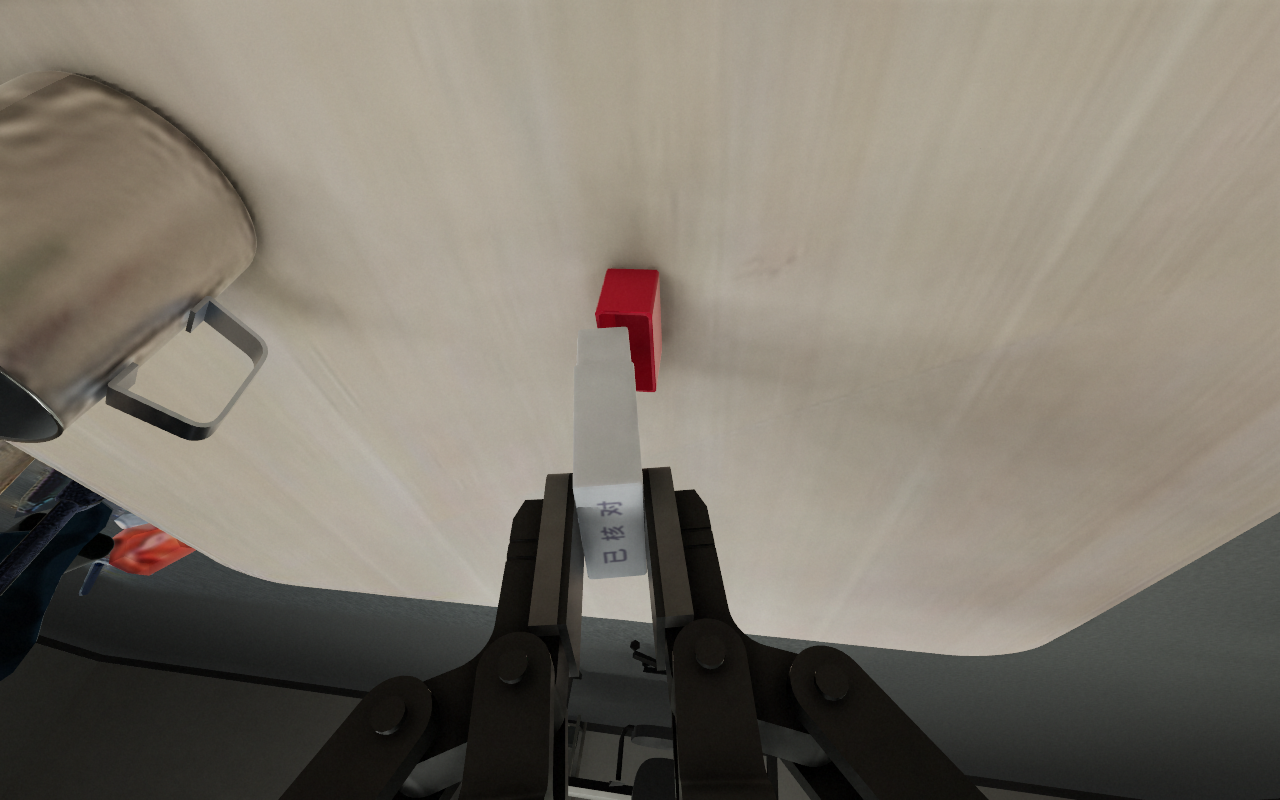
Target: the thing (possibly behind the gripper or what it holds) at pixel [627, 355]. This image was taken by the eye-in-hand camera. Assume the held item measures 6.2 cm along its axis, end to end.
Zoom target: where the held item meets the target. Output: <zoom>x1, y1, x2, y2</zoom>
<zoom>440, 210, 910, 680</zoom>
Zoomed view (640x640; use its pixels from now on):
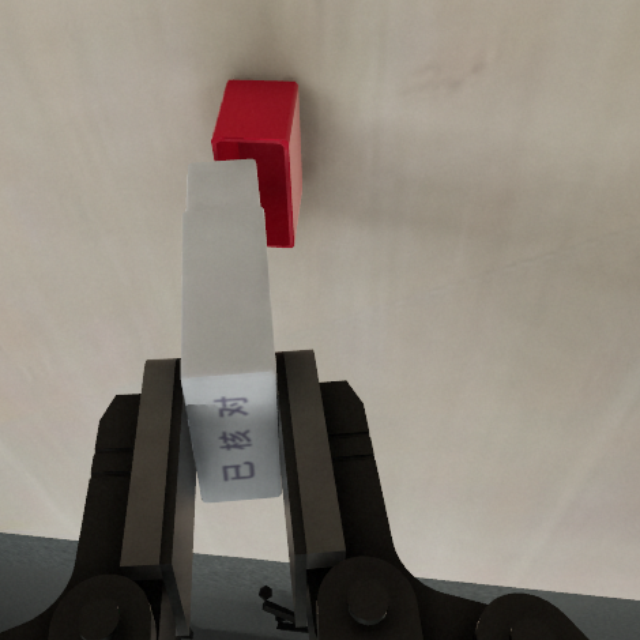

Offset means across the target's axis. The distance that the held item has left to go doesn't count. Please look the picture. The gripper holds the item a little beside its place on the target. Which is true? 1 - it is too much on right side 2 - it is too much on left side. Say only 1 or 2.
2

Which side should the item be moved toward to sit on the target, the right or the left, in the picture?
right

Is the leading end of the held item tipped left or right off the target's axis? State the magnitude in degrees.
9° left

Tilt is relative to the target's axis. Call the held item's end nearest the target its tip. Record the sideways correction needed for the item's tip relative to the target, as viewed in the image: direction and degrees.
Right, 9°

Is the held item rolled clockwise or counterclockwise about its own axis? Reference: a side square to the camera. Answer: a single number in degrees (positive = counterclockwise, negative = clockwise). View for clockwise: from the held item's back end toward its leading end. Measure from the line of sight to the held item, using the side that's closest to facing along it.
3

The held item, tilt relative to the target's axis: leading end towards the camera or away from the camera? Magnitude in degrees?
14° away
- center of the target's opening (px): (255, 197)
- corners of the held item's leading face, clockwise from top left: (187, 163), (255, 158), (262, 278), (202, 283)
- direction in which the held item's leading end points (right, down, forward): [-0.07, -0.62, 0.78]
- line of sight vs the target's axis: 47°
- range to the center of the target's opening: 17.3 cm
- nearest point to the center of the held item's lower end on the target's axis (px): (249, 227)
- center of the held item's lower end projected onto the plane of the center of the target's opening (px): (234, 195)
